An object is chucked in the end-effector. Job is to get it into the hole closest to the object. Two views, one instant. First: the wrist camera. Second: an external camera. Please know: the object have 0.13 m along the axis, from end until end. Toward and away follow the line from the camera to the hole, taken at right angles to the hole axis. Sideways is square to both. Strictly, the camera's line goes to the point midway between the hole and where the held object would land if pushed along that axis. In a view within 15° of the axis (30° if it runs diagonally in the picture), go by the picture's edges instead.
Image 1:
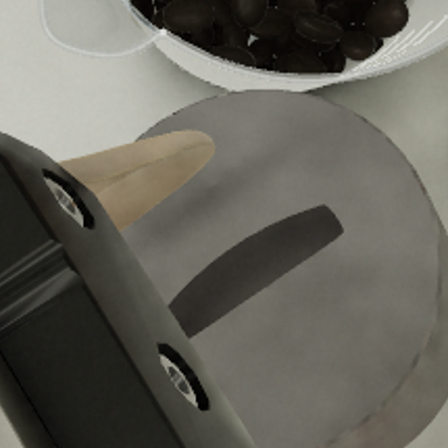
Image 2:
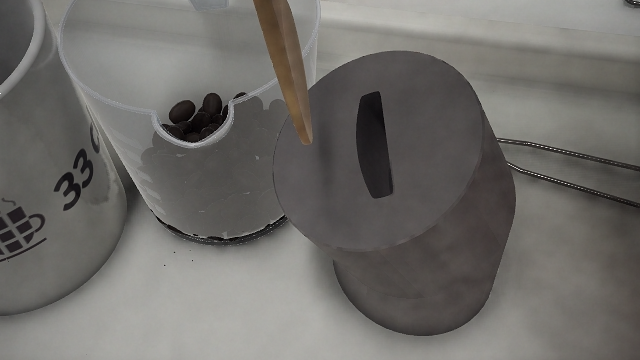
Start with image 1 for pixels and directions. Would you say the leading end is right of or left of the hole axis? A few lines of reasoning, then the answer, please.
Leading end at (152, 199), hole at (244, 270)
Gap along the axis ≈ 27.5 mm
Pushed straight in, it lands at (205, 242)
Its miss has a component of 37.8 px left
Scale that way ≈ 5.74 px/mm
Offset = 37.8 / 5.74 = 6.6 mm
Answer: Left
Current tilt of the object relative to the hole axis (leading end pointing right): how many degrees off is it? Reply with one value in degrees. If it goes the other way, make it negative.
-3
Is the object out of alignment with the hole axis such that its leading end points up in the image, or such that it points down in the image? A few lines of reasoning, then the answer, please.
Leading end at (152, 199)
20 mm back along its center line: (112, 200)
If it were straight, that would be at (103, 160)
The difference has a component of 39.2 px down in the image
At about 7.1 px/mm, that's 39.2 / 7.1 = 5.5 mm
Its rear end leans asin(5.5 / 20) = 16° that way, so its leading end points up in the image
Answer: Up
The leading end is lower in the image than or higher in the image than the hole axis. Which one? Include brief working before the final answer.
Leading end at (152, 199), hole at (244, 270)
Gap along the axis ≈ 27.5 mm
Pushed straight in, it lands at (205, 242)
Its miss has a component of 31.6 px up in the image
Scale that way ≈ 5.75 px/mm
Offset = 31.6 / 5.75 = 5.5 mm
Answer: Higher
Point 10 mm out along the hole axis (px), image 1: (227, 257)
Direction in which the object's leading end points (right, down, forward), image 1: [0.30, -0.05, 0.95]
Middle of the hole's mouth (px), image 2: (371, 144)
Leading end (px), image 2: (305, 112)
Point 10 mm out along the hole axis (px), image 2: (358, 127)
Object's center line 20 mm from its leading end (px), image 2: (291, 72)
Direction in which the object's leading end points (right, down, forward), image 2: [0.15, 0.38, 0.91]
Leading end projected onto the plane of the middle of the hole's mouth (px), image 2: (346, 160)
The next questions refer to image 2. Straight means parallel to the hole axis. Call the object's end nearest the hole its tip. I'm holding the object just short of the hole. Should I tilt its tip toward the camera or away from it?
Toward the camera.
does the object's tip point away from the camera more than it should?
yes
